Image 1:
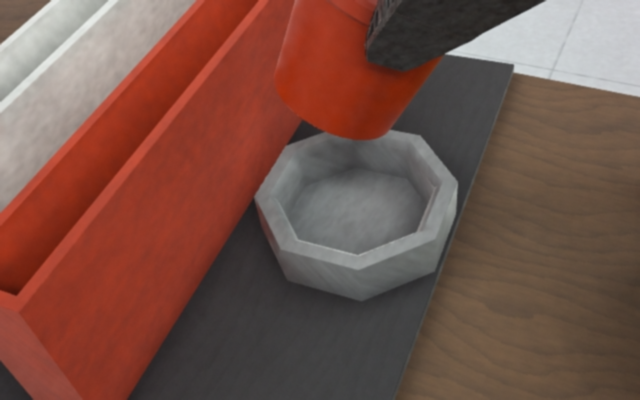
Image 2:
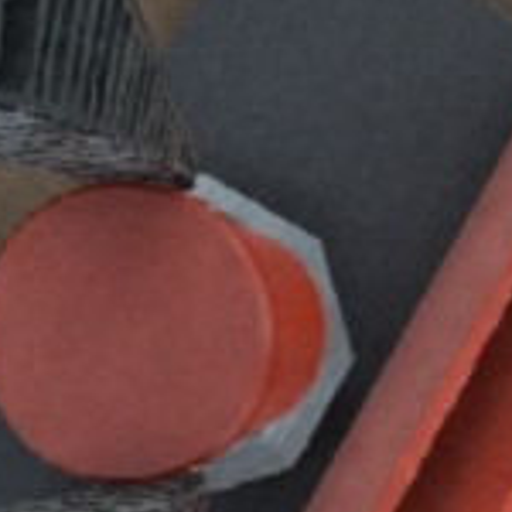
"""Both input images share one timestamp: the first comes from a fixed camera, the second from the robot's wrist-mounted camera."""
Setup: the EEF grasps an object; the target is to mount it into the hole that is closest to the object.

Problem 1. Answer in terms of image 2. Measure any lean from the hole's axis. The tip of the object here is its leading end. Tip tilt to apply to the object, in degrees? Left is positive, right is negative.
+28.3°

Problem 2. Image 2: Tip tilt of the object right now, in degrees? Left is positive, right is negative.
-28.3°

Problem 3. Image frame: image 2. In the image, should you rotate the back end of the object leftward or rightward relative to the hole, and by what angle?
Rightward, 28.3°

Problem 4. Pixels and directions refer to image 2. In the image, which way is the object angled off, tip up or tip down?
Tip up

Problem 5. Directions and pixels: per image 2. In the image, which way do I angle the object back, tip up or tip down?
Tip down

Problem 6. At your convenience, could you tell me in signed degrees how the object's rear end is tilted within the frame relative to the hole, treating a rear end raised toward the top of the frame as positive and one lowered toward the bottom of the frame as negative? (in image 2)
-2.5°

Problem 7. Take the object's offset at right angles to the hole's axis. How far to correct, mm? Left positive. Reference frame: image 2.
3 mm
